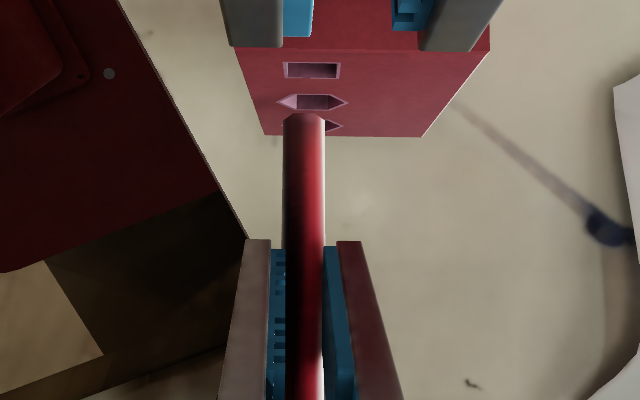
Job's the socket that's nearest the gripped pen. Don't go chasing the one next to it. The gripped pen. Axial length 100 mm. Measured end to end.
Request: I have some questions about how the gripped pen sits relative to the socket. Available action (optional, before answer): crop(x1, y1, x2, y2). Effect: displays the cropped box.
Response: crop(200, 40, 390, 230)
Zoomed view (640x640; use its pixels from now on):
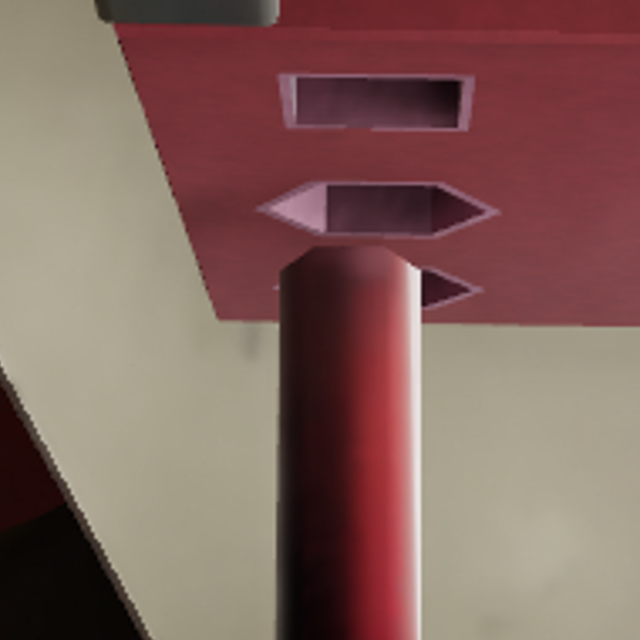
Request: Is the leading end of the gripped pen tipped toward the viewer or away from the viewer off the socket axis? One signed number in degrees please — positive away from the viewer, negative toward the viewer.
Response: 10.0
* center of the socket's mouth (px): (377, 210)
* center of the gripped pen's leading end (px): (350, 246)
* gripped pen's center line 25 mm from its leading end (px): (348, 570)
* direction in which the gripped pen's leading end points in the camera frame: [0.00, -0.96, 0.28]
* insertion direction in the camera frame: [0.01, -0.99, 0.11]
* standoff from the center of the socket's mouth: 3 mm
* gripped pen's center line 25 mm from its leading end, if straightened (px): (345, 580)
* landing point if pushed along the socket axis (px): (350, 209)
